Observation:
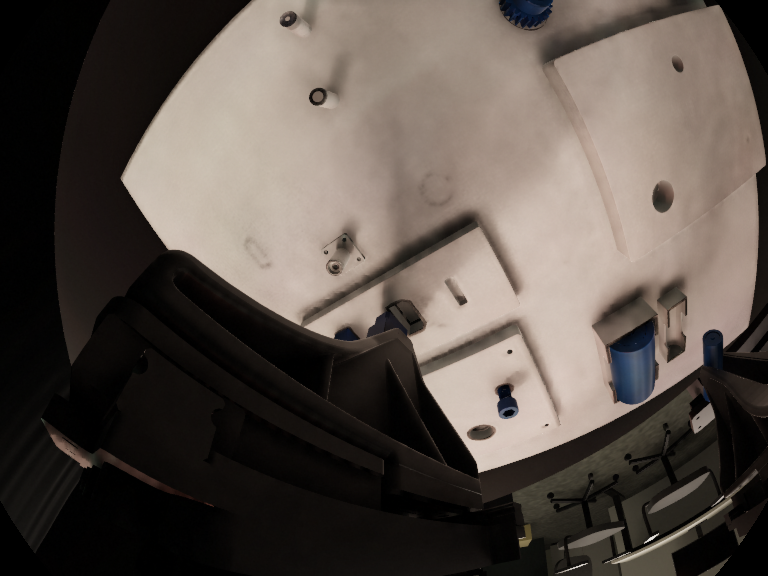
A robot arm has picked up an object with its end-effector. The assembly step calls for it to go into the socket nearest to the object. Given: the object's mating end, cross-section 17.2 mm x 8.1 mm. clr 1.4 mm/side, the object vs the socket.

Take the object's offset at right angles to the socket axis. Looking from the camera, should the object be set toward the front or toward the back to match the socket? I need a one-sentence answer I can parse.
It should be set toward the front.
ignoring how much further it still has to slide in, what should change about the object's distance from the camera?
make it closer
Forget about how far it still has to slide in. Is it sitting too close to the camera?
No
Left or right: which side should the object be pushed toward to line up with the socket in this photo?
right
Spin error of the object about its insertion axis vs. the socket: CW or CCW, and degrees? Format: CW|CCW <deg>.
CCW 5.1
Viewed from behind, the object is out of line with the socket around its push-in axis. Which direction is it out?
Counterclockwise
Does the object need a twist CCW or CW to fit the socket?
It needs a 5.1° twist CW.
